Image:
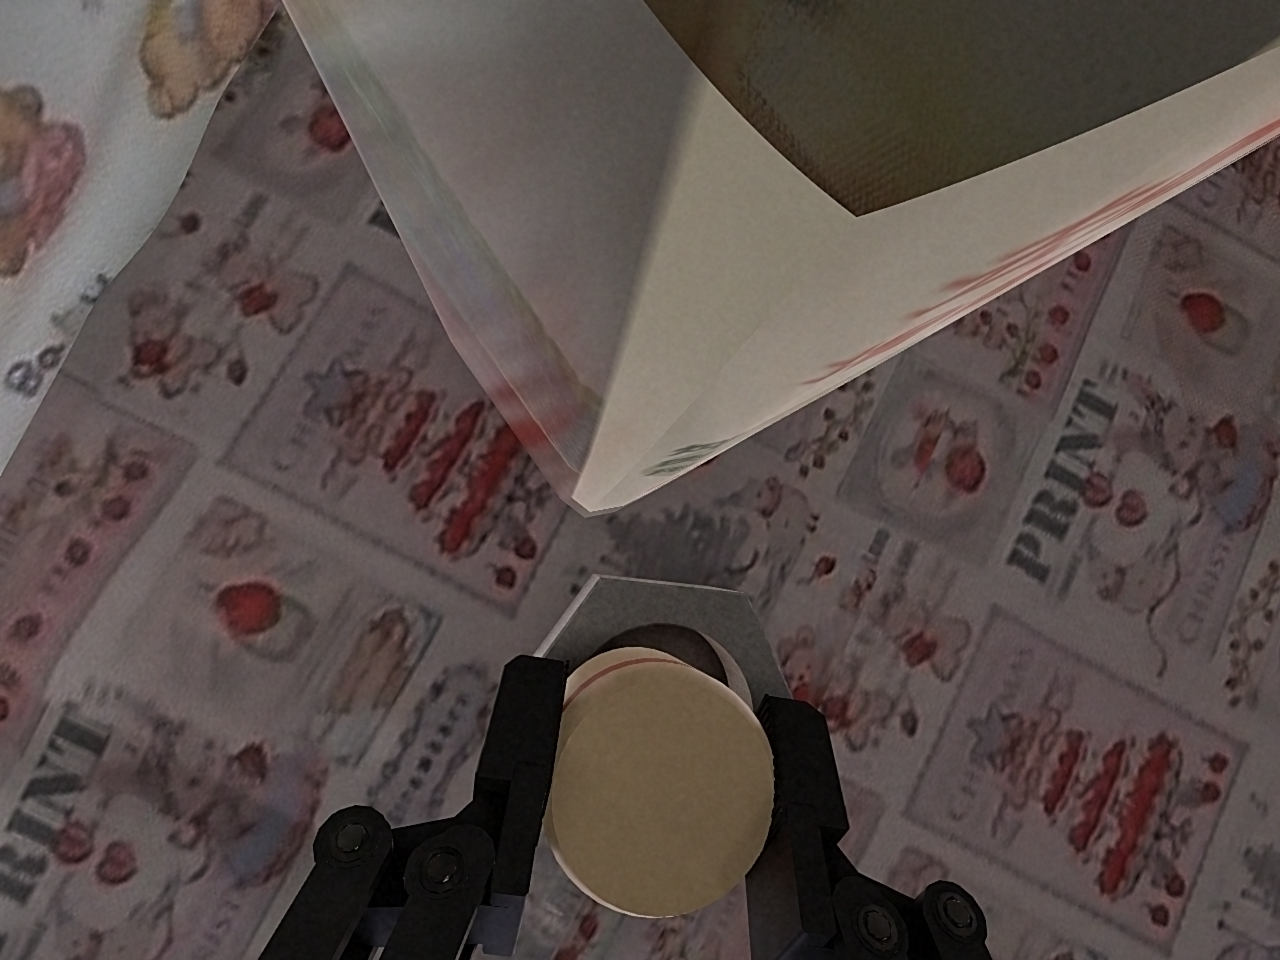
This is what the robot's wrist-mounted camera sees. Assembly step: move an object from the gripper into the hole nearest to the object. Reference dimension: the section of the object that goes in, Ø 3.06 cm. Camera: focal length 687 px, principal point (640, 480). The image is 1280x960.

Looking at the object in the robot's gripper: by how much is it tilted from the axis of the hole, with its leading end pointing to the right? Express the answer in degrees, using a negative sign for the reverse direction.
-1
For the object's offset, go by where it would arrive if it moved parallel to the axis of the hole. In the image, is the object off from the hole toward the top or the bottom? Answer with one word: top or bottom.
bottom
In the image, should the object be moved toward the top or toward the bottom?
Top
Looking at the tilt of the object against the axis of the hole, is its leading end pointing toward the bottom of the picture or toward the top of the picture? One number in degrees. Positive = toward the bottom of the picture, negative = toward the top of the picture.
1
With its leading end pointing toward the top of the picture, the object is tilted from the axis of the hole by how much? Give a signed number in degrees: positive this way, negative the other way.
-1
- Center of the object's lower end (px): (633, 737)
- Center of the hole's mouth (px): (661, 719)
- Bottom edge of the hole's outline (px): (661, 818)
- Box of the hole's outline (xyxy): [566, 623, 753, 818]
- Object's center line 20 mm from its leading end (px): (650, 770)
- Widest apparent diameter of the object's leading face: 185 px
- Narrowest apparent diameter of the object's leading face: 175 px
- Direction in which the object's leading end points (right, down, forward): [-0.13, 0.13, 0.98]
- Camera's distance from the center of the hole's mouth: 13.0 cm
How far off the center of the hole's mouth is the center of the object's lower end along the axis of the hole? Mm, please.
Unclear from nearly end-on: roughly 1 to 15 mm. A side view would settle it.
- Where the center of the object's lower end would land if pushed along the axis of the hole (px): (630, 728)
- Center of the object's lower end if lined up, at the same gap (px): (666, 727)
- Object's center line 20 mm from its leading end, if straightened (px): (647, 773)
